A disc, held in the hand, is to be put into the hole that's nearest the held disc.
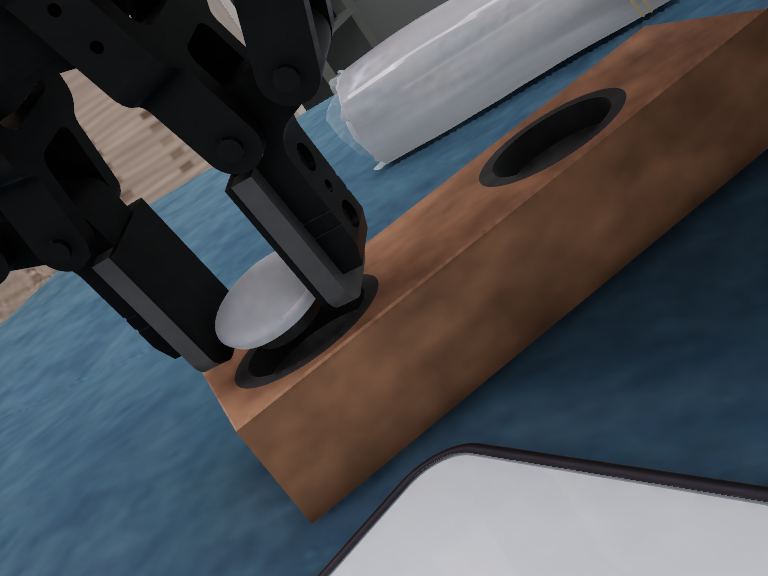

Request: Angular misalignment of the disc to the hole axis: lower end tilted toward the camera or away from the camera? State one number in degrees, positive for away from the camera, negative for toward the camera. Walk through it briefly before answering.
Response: Lower end at (288, 316)
10 mm back along its center line: (261, 287)
If it were straight, that would be at (262, 282)
The difference has a component of 2.3 px toward the camera
At about 1.09 px/mm, that's 2.3 / 1.09 = 2.1 mm
Its rear end leans asin(2.1 / 10) = 12° that way, so its lower end points away from the camera
=> 12
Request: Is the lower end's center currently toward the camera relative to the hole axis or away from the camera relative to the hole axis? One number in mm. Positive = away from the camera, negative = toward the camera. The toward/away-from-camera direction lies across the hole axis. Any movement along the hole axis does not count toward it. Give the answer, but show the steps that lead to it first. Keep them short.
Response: Lower end at (288, 316), hole at (305, 329)
Gap along the axis ≈ 5.3 mm
Pushed straight in, it lands at (302, 334)
Its miss has a component of 1.5 px toward the camera
Scale that way ≈ 1.31 px/mm
Offset = 1.5 / 1.31 = 1.1 mm
=> -1.1
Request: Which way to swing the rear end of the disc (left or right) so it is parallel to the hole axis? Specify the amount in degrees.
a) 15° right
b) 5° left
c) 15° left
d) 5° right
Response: d
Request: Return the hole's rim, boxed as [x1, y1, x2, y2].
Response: [248, 284, 364, 376]
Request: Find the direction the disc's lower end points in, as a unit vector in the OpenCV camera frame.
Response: [0.55, 0.65, 0.52]
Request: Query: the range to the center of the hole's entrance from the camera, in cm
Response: 23.6 cm
